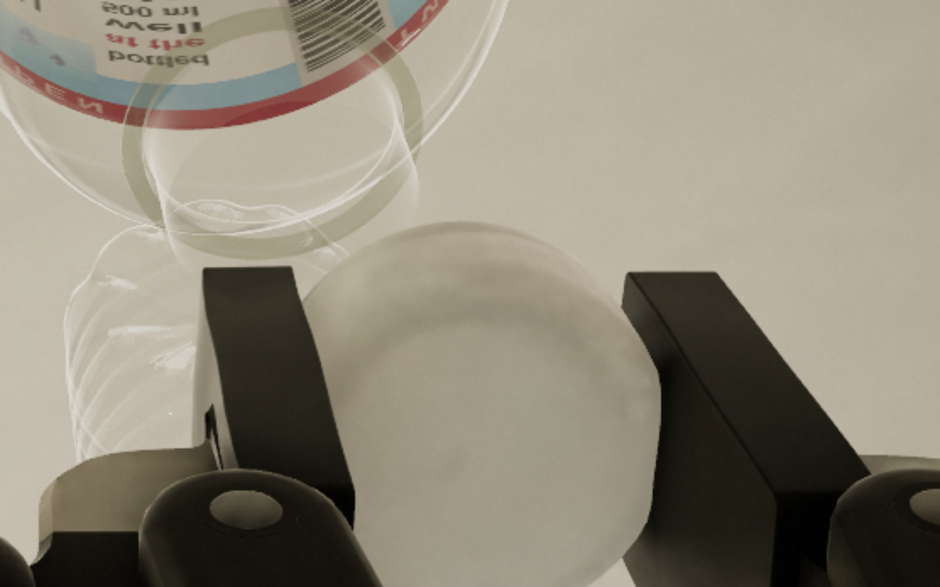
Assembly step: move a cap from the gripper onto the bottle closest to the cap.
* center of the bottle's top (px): [292, 206]
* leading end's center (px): [452, 396]
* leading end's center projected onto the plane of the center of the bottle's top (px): [377, 180]

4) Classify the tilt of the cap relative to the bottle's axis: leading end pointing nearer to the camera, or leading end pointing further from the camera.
further

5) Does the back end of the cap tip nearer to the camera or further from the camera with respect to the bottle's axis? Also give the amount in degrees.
20° nearer

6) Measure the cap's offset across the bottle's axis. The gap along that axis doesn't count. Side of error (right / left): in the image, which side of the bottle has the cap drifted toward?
Right

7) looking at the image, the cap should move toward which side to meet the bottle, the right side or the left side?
the left side
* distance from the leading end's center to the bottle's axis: 7.7 mm
